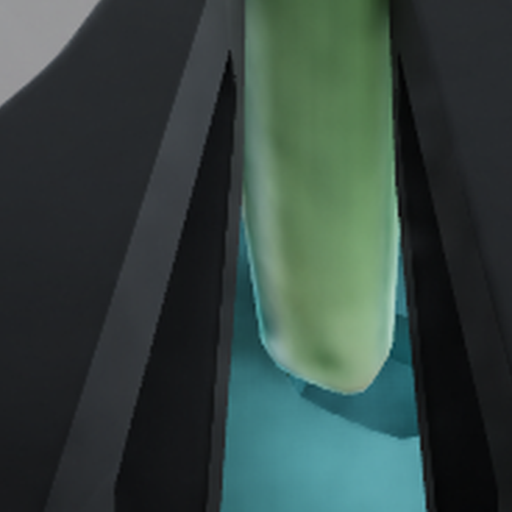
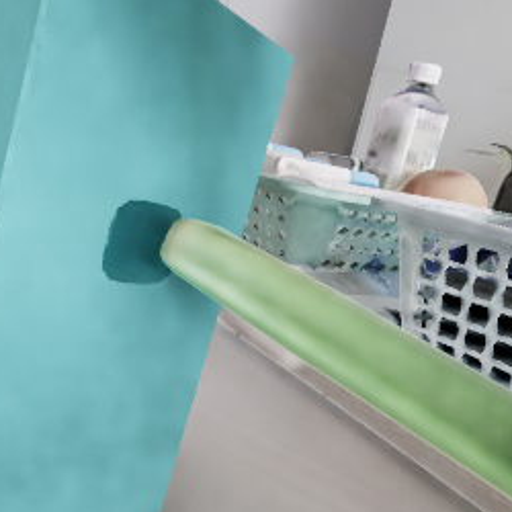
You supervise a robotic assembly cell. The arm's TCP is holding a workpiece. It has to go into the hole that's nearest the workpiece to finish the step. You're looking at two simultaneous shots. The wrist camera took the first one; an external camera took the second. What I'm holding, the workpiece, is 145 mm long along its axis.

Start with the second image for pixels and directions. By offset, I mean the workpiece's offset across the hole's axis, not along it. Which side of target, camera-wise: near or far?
Far.
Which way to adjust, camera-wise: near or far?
Near.
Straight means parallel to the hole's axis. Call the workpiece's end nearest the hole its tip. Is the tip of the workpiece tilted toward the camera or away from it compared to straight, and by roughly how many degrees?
Toward the camera, 7°
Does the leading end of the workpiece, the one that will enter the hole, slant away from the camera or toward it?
toward
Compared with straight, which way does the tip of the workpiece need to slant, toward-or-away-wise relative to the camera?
Away from the camera
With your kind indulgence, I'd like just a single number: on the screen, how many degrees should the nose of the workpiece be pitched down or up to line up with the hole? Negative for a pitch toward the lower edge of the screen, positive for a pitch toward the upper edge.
-10°
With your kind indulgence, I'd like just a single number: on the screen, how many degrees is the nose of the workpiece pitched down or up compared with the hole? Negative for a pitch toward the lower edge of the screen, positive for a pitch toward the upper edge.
+10°
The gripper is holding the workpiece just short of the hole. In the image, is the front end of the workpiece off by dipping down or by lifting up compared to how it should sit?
up
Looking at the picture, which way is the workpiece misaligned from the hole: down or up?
Up
